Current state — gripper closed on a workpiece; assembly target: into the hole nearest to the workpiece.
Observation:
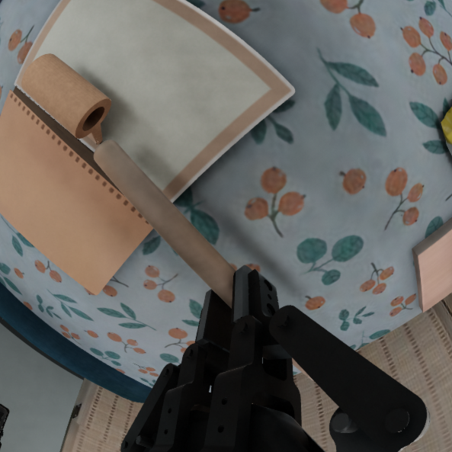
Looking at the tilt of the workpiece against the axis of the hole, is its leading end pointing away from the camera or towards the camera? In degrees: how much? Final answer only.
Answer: away, 15°
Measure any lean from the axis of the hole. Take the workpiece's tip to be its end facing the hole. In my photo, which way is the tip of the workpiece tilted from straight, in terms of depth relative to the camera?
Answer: Away from the camera
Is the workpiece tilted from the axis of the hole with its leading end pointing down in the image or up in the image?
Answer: up
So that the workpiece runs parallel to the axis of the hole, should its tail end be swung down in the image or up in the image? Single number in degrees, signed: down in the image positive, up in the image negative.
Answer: -6
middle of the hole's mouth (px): x=93, y=118
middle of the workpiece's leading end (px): x=101, y=147
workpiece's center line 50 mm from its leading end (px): x=155, y=207
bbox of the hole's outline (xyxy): [82, 106, 104, 130]
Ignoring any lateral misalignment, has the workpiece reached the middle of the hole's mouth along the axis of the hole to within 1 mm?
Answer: no
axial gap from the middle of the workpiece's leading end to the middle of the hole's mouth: 1.86 cm
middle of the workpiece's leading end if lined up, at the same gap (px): x=113, y=136
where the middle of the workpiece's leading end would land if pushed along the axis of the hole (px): x=81, y=129
